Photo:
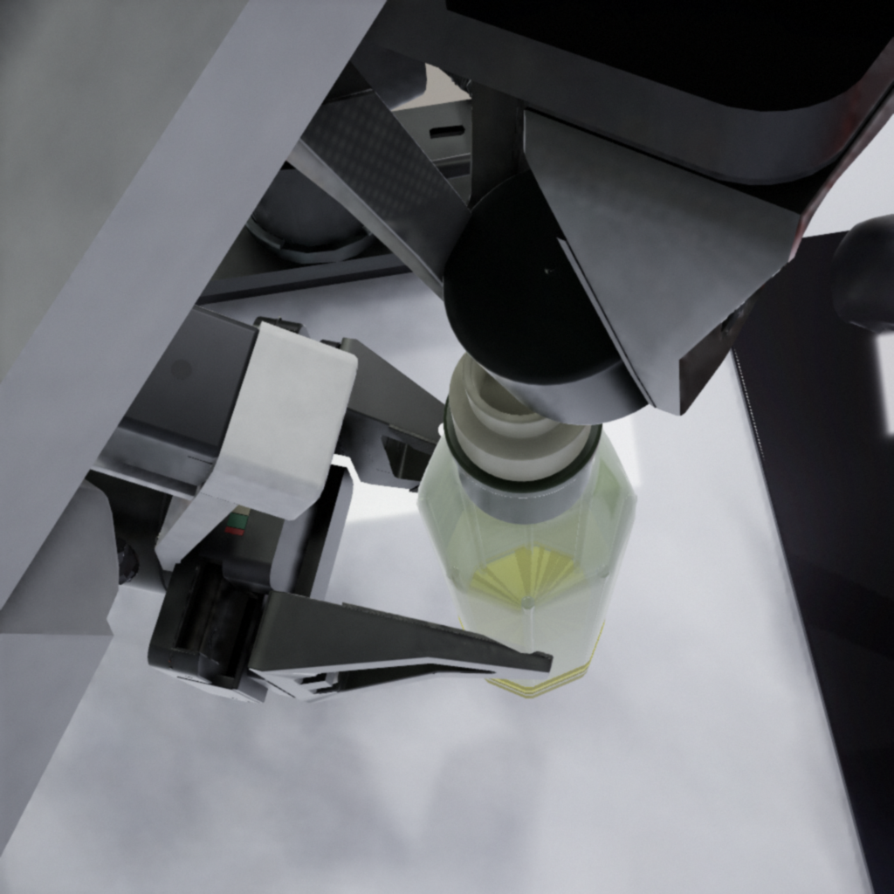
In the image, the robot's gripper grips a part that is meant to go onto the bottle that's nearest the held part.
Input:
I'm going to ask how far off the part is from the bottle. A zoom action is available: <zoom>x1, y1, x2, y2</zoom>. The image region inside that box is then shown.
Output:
<zoom>320, 120, 770, 570</zoom>
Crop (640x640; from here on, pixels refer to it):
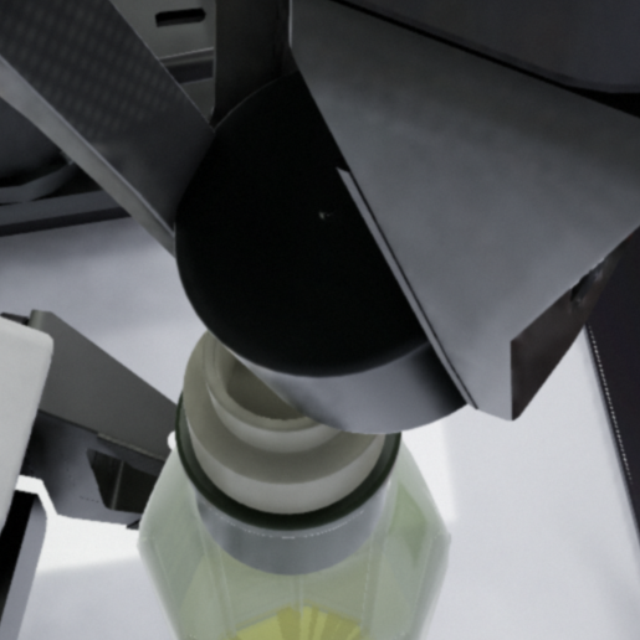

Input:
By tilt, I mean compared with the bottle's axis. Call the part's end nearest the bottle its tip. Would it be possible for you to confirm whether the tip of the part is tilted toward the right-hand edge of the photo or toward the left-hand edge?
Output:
It is tilted toward the right-hand edge.

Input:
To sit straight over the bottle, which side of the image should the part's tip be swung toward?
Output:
Left

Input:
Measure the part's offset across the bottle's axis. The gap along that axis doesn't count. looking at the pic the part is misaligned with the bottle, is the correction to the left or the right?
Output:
to the left

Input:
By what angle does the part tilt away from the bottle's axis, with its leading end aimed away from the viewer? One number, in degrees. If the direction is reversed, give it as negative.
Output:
8

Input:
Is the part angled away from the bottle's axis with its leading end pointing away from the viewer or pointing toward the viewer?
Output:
Away
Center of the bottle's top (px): (285, 353)
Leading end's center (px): (384, 292)
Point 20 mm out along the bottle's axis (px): (284, 269)
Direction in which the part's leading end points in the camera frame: [0.35, 0.22, 0.91]
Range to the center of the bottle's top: 16.5 cm
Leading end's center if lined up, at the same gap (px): (284, 291)
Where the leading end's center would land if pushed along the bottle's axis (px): (376, 355)
